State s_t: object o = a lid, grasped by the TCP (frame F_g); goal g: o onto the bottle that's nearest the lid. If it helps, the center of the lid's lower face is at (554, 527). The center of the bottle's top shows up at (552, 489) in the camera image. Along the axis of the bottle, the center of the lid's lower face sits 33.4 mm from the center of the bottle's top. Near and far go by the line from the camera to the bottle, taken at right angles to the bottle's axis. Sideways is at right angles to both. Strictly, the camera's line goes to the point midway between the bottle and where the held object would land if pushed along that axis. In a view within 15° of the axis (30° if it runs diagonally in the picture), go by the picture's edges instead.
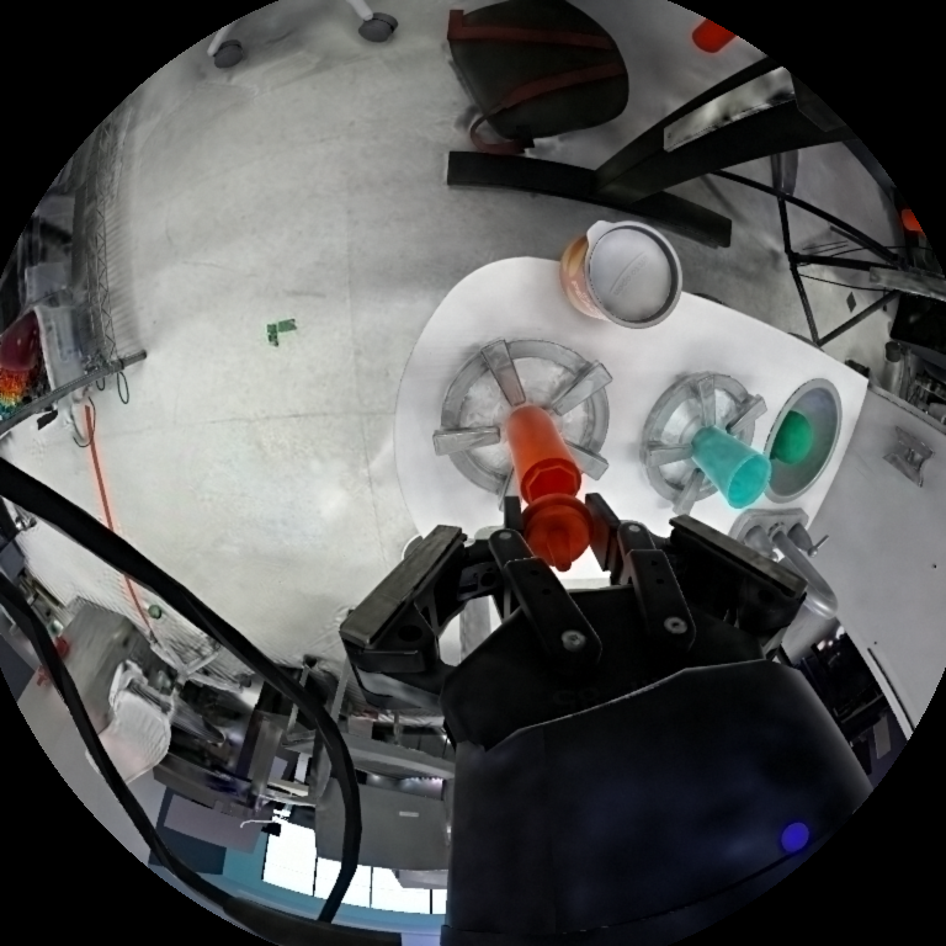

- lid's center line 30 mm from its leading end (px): (566, 563)
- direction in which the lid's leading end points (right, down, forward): [0.06, -0.32, 0.95]
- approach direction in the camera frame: [-0.03, -0.50, 0.87]
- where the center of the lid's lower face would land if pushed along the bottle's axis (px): (541, 489)
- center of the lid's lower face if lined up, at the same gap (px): (568, 527)
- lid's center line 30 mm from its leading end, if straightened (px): (570, 574)

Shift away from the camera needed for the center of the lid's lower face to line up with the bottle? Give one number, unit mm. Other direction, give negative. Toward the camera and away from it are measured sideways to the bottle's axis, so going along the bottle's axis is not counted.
+2.8

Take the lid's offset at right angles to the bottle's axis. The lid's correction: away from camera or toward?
Away from the camera.

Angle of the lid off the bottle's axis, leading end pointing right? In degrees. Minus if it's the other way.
0

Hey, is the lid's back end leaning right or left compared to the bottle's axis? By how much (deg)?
0°

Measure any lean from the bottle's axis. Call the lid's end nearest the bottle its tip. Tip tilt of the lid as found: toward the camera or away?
As found, the tip is tilted 12° away from the camera.

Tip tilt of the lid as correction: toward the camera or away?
As correction, the tip should be tilted 12° toward the camera.
